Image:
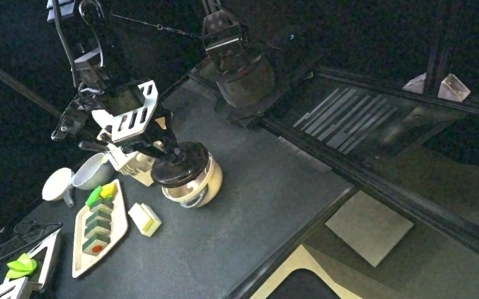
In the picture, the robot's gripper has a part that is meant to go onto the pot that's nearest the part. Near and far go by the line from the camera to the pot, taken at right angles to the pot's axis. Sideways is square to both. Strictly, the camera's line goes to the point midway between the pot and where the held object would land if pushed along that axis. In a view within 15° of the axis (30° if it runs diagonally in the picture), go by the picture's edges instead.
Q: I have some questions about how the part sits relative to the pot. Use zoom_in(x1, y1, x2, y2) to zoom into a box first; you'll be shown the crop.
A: zoom_in(130, 90, 240, 200)
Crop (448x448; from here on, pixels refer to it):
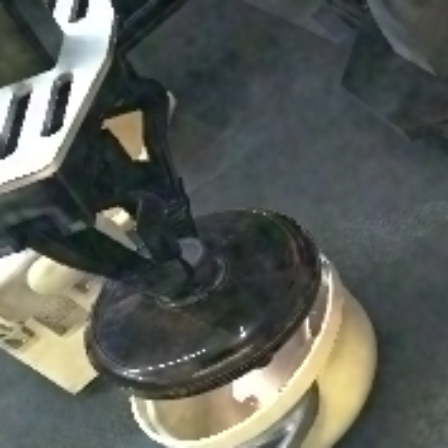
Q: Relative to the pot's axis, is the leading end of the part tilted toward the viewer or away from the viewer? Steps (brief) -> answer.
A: Leading end at (206, 299)
10 mm back along its center line: (197, 285)
If it were straight, that would be at (193, 288)
The difference has a component of 1.3 px toward the viewer
At about 1.19 px/mm, that's 1.3 / 1.19 = 1.1 mm
Its tail end leans asin(1.1 / 10) = 6° that way, so its leading end points away from the viewer
Answer: away
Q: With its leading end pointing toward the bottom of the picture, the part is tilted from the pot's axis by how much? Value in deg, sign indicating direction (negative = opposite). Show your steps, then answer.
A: Leading end at (206, 299)
10 mm back along its center line: (197, 285)
If it were straight, that would be at (193, 288)
The difference has a component of 4.8 px toward the top of the picture
At about 2.2 px/mm, that's 4.8 / 2.2 = 2.2 mm
Its tail end leans asin(2.2 / 10) = 13° that way, so its leading end points toward the bottom of the picture
Answer: 13
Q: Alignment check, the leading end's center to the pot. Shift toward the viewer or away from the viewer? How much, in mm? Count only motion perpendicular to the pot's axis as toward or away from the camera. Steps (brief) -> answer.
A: Leading end at (206, 299), pot at (228, 331)
Gap along the axis ≈ 14.8 mm
Pushed straight on, it lands at (226, 316)
Its miss has a component of 12.3 px away from the viewer
Scale that way ≈ 1.24 px/mm
Offset = 12.3 / 1.24 = 9.9 mm
Answer: toward, 9.9 mm
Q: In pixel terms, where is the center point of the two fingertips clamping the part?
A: (186, 272)
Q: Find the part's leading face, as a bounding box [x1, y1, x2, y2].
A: [91, 216, 321, 400]
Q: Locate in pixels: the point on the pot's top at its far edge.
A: (177, 288)
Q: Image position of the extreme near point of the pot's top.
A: (290, 385)
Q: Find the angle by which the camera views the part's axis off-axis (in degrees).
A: 51°
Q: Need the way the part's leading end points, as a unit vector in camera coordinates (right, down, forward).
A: [0.23, 0.70, 0.67]
